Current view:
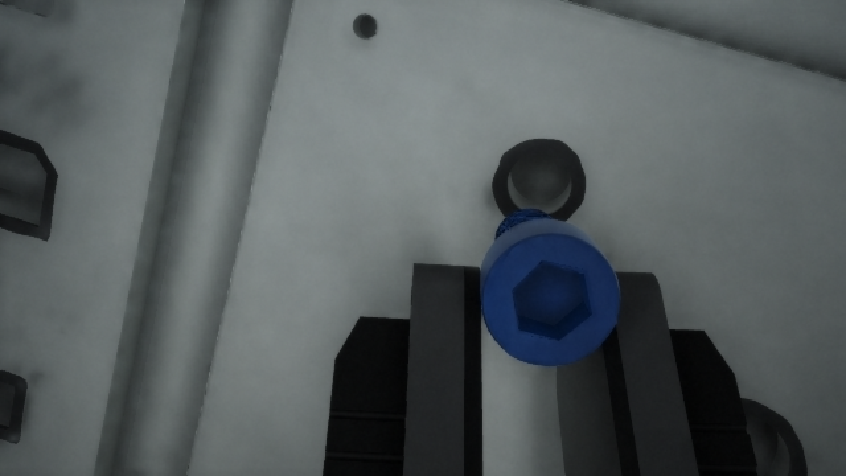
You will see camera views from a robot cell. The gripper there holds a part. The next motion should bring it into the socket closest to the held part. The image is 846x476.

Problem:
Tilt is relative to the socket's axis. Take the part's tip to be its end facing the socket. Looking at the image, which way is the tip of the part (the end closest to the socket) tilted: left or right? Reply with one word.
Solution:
left
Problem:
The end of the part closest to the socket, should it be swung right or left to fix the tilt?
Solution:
It should be swung right.
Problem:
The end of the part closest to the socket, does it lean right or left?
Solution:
It leans left.
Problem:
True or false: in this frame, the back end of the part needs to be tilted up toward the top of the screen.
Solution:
False
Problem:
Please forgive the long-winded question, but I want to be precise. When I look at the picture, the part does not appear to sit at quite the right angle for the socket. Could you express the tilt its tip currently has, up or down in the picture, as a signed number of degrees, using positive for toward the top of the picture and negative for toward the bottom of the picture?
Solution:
-3°
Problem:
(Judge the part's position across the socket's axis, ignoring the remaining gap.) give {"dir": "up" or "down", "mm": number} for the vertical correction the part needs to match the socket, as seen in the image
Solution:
{"dir": "up", "mm": 4.3}
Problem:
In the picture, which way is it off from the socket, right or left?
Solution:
left
